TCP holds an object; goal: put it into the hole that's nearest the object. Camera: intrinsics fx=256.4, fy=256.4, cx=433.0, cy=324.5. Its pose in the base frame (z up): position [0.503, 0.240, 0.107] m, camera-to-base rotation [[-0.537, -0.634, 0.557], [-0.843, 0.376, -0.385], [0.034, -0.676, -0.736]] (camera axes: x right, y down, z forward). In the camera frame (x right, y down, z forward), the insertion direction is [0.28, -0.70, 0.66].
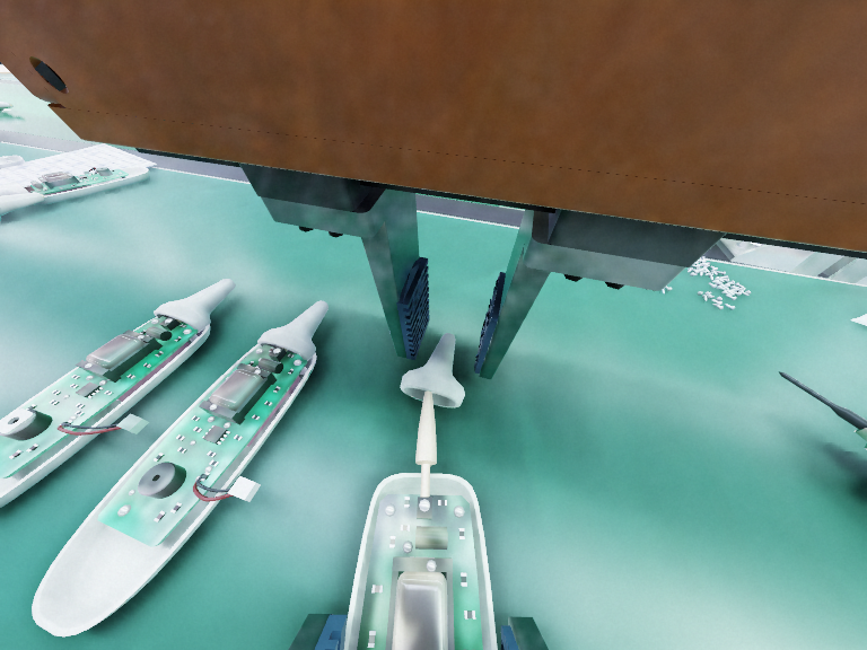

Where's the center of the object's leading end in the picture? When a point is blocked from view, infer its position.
[428, 392]
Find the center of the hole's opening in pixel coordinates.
[429, 396]
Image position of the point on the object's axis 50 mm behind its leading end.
[422, 573]
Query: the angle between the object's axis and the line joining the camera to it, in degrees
64°
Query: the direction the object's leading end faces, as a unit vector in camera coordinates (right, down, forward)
[0.02, -0.75, 0.66]
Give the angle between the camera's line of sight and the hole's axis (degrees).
64°
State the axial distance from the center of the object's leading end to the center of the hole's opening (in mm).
1.8 mm
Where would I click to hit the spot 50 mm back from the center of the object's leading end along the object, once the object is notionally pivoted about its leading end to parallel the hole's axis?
[370, 562]
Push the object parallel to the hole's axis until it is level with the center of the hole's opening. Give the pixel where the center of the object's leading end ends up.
[429, 388]
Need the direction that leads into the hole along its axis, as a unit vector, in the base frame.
[0.66, -0.75, 0.00]
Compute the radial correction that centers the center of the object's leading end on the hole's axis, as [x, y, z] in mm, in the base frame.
[-0.1, -0.1, -6.9]
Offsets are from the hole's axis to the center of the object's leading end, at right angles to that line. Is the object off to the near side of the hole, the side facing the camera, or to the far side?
near
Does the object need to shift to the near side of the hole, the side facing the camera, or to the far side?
far
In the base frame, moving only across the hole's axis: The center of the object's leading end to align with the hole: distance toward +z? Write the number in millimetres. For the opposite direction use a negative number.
-6.9
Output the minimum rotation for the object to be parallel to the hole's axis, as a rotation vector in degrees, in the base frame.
[1, 1, -16]
